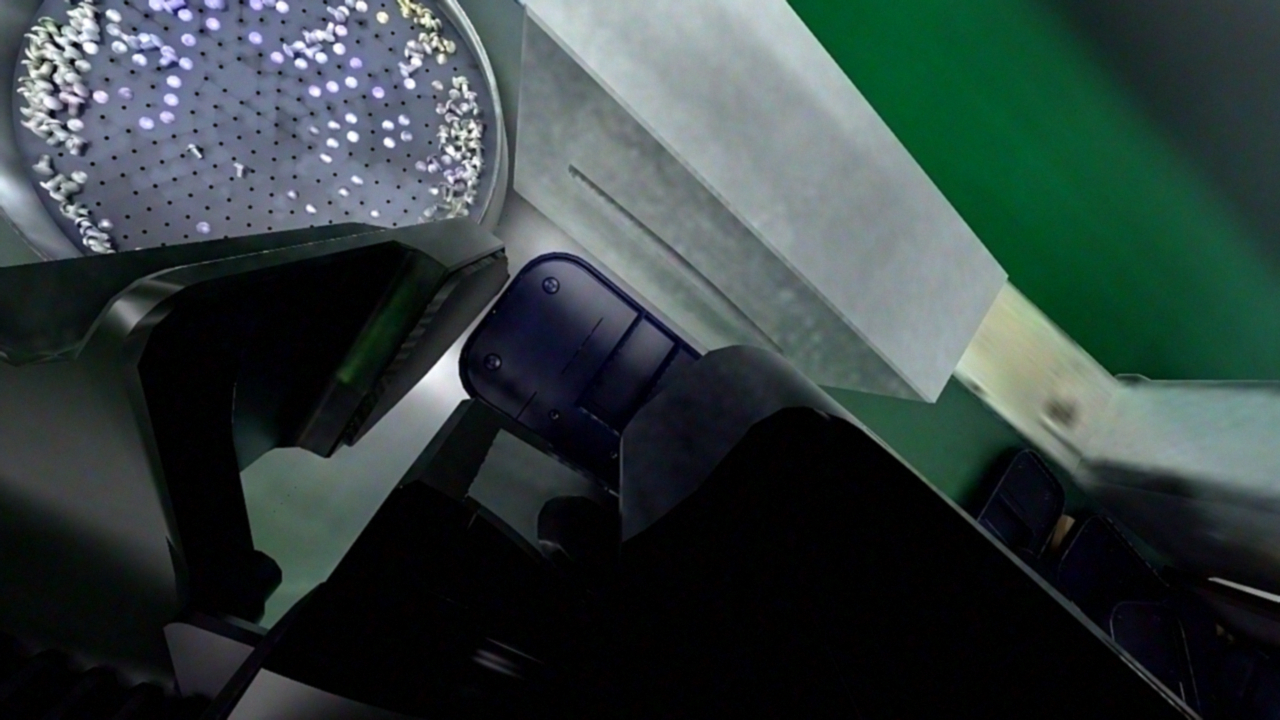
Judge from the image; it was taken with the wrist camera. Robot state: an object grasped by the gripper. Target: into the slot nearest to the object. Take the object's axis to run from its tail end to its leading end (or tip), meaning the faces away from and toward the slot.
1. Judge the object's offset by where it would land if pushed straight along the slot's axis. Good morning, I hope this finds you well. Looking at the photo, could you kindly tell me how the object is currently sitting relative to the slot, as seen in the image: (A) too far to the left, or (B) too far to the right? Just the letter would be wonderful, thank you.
B

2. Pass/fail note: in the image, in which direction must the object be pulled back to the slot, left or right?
Left

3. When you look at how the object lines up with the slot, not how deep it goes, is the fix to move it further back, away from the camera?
No

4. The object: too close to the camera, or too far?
Too far
